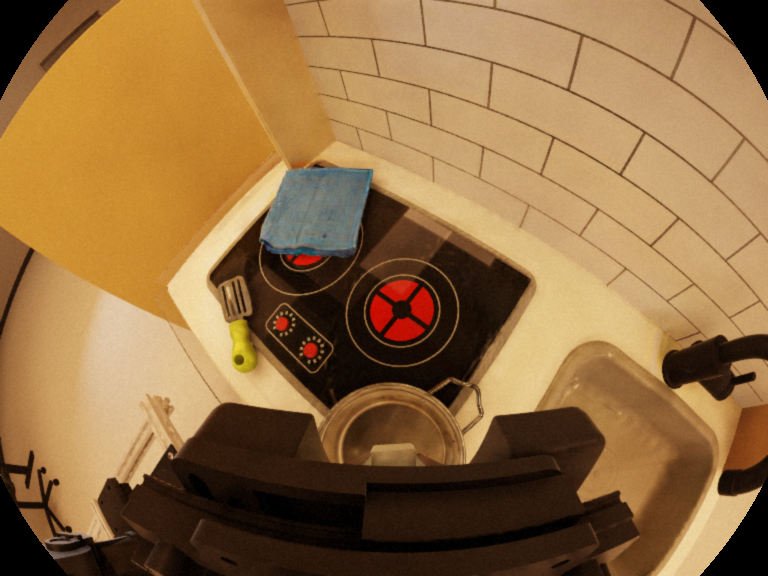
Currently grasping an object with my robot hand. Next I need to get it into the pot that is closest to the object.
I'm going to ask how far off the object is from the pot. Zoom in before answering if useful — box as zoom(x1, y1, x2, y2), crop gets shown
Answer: zoom(270, 266, 580, 576)
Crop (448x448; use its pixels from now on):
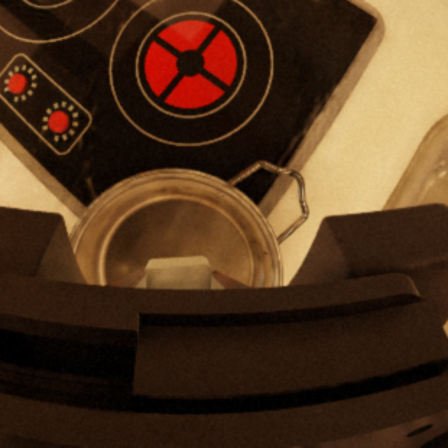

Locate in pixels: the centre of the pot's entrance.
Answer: (168, 279)

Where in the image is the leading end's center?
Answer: (179, 284)

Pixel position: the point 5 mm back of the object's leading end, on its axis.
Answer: (179, 287)

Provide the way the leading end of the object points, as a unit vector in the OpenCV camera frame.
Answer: [0.04, 0.36, 0.93]

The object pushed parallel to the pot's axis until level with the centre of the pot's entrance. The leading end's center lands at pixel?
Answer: (183, 279)
